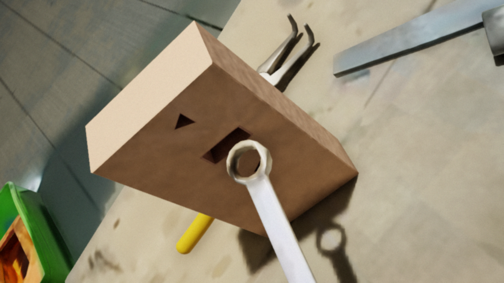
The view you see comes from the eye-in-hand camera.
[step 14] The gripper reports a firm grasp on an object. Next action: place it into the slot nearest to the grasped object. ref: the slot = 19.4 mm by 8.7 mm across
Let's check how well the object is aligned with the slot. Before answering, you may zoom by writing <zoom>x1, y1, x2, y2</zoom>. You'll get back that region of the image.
<zoom>140, 43, 380, 283</zoom>
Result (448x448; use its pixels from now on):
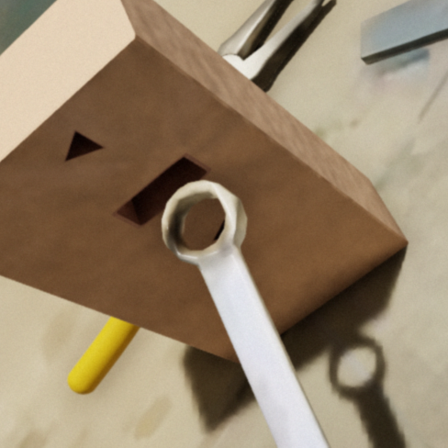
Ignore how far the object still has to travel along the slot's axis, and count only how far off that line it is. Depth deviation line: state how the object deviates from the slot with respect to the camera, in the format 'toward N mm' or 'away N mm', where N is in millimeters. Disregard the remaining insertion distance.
toward 2.2 mm
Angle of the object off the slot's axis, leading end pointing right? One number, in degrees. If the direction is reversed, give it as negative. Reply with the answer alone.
-1.4
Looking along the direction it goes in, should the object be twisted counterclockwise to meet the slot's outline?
Yes.
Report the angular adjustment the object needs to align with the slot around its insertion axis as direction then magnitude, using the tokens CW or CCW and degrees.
CCW 6.7
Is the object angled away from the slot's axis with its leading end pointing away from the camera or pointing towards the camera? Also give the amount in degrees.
16.1° towards
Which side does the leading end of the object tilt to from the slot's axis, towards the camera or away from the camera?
towards
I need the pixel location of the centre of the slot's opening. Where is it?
(161, 192)
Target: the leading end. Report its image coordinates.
(188, 188)
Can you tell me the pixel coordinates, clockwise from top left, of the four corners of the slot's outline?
(114, 212), (183, 155), (208, 172), (142, 226)
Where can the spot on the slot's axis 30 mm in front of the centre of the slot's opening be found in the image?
(207, 308)
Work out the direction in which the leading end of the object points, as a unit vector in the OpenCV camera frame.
[-0.39, -0.84, 0.38]
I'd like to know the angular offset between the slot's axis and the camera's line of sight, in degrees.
50.5
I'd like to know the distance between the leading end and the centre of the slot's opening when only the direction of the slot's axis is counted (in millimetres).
3.6
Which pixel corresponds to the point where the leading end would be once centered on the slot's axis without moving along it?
(166, 205)
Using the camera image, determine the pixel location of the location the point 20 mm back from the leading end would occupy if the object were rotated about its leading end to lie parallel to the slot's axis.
(221, 265)
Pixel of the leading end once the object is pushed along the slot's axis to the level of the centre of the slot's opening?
(183, 176)
